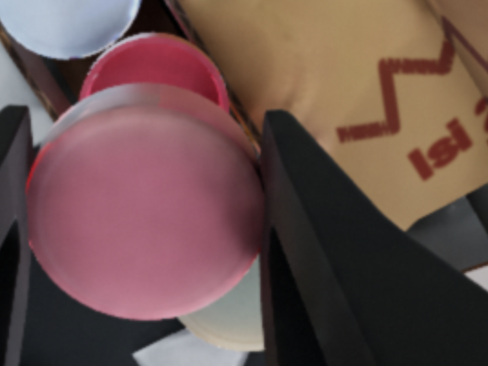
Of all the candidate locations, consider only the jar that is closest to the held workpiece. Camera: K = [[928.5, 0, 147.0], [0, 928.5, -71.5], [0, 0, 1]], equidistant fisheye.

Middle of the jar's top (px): (153, 112)
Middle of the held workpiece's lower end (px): (146, 190)
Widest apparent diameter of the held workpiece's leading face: 229 px
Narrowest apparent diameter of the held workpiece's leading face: 205 px
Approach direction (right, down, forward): [0.01, 0.10, 0.99]
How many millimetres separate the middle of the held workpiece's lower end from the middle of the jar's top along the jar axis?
Hard to tell when looking along the axis: roughly 25 to 42 mm. A look from the side would help.
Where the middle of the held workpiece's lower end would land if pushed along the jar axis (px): (148, 157)
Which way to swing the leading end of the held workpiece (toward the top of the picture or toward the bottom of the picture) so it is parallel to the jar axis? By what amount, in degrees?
14° down
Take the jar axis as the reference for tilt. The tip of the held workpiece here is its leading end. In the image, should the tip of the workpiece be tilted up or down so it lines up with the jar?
down
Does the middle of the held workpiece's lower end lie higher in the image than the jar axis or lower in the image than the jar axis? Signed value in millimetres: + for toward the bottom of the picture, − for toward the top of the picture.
7.4
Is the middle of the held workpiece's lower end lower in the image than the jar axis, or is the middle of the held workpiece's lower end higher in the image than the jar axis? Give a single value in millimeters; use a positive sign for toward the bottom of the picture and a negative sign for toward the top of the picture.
7.4
